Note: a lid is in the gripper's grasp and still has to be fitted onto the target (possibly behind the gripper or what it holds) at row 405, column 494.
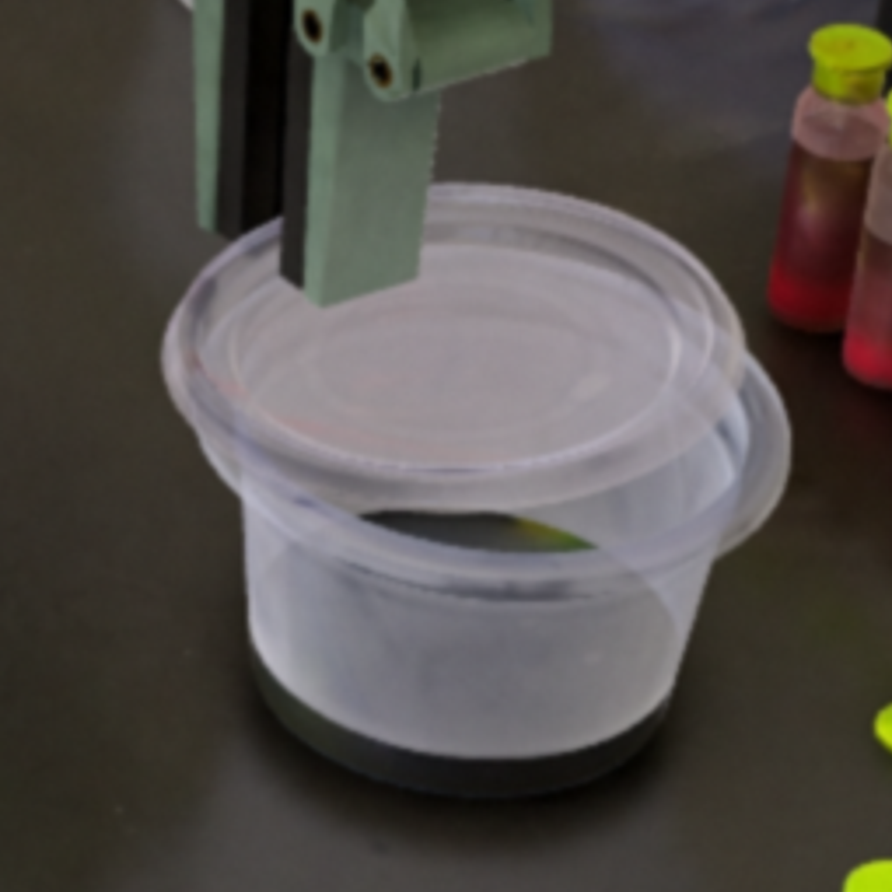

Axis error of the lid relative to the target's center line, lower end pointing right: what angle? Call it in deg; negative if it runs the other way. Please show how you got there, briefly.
Lower end at [455, 356]
10 mm back along its center line: [454, 307]
If it were straight, that would be at [461, 308]
The difference has a component of 6.6 px left
At about 5.81 px/mm, that's 6.6 / 5.81 = 1.1 mm
Its top leans asin(1.1 / 10) = 6° that way, so its lower end points right
So: 6
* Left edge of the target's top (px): [194, 366]
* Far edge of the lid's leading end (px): [475, 205]
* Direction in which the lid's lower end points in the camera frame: [-0.02, 0.81, 0.58]
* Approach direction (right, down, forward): [-0.14, 0.80, 0.58]
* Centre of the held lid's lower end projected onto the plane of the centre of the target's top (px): [450, 396]
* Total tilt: 7°
